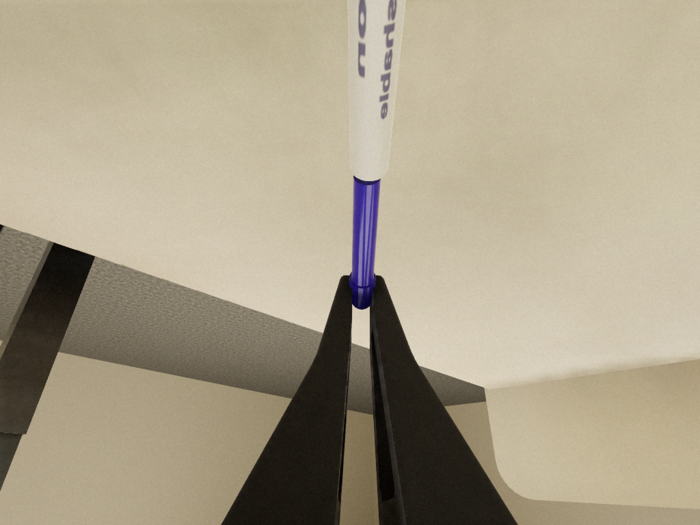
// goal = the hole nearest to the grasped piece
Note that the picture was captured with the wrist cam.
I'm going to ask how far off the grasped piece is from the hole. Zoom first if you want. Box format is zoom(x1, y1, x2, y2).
zoom(280, 80, 450, 250)
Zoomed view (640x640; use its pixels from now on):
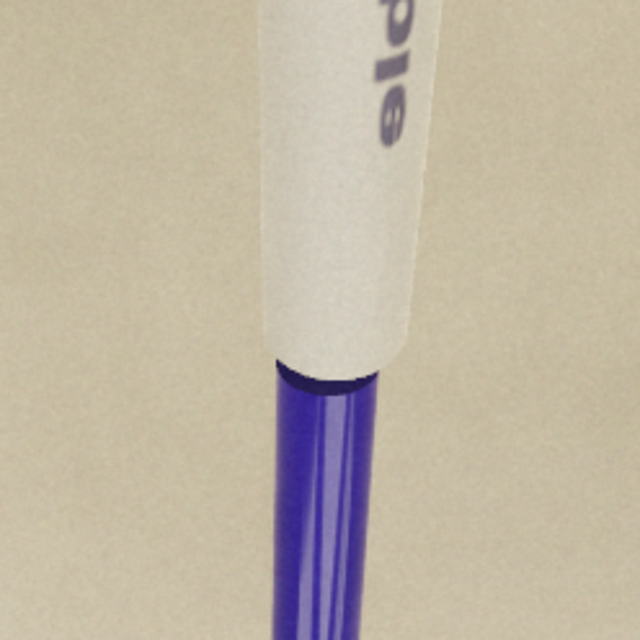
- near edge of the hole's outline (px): x=333, y=371
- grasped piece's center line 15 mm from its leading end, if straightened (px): x=321, y=518
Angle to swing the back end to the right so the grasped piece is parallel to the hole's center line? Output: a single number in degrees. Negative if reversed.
0
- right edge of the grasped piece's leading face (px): x=380, y=364
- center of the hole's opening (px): x=335, y=325
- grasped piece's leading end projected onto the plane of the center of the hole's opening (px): x=329, y=334
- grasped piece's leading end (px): x=327, y=362
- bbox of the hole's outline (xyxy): [274, 282, 395, 371]
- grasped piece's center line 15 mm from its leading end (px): x=319, y=545
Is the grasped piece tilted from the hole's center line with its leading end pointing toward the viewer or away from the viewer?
away
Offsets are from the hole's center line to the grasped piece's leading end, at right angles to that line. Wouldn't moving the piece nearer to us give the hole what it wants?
No
